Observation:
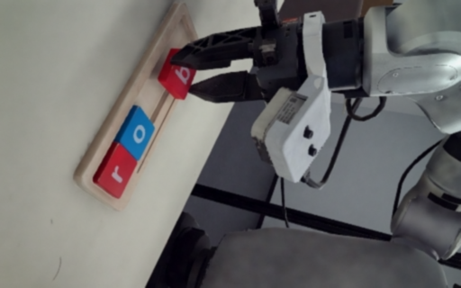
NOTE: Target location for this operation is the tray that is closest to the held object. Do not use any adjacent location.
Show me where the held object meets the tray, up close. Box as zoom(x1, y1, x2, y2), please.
zoom(60, 0, 280, 220)
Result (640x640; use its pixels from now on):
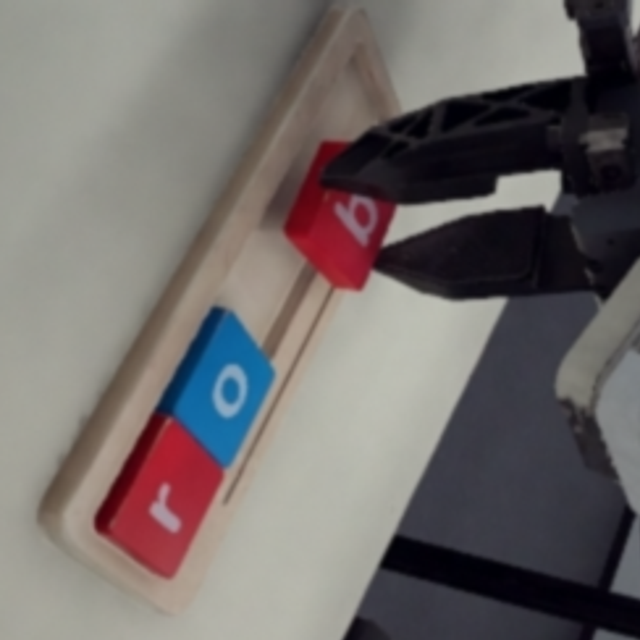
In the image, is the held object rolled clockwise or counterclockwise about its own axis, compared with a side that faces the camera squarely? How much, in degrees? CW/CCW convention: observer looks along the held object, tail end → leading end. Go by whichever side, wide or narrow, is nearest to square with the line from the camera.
Clockwise, 30 degrees
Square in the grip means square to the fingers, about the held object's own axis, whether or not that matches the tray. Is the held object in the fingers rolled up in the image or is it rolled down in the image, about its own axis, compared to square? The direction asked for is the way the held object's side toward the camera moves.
Down
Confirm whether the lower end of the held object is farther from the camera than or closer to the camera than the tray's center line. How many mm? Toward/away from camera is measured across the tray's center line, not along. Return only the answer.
Farther, 2.1 mm
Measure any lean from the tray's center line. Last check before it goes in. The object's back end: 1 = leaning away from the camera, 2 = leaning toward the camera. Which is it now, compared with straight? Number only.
2
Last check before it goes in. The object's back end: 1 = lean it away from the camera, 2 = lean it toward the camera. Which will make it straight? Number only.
1
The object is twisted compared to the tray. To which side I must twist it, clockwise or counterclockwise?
Clockwise
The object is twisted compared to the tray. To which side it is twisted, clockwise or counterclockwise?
Counterclockwise
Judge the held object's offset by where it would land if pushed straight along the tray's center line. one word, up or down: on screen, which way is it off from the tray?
down
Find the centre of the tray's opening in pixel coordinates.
[314, 200]
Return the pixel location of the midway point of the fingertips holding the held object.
[346, 221]
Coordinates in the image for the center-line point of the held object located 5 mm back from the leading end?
[343, 217]
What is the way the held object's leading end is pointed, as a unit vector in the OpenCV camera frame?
[-0.88, -0.17, 0.44]
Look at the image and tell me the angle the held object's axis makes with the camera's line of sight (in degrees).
53 degrees
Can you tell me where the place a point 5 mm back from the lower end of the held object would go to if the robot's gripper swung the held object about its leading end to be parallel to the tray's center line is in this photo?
[344, 218]
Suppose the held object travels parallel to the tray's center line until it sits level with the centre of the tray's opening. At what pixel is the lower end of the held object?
[316, 214]
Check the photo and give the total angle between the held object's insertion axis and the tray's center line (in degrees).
7 degrees
